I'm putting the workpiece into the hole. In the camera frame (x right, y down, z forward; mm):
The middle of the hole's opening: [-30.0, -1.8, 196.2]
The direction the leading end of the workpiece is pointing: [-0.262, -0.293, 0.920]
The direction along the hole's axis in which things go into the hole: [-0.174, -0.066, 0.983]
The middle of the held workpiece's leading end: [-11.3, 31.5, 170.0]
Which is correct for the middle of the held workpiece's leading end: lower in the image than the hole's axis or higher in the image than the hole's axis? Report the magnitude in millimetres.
Lower, 31.5 mm
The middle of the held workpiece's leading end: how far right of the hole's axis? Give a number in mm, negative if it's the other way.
13.5
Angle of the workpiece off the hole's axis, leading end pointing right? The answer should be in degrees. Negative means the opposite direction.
-5.4
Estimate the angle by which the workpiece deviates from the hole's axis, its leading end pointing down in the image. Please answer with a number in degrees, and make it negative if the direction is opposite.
-13.3
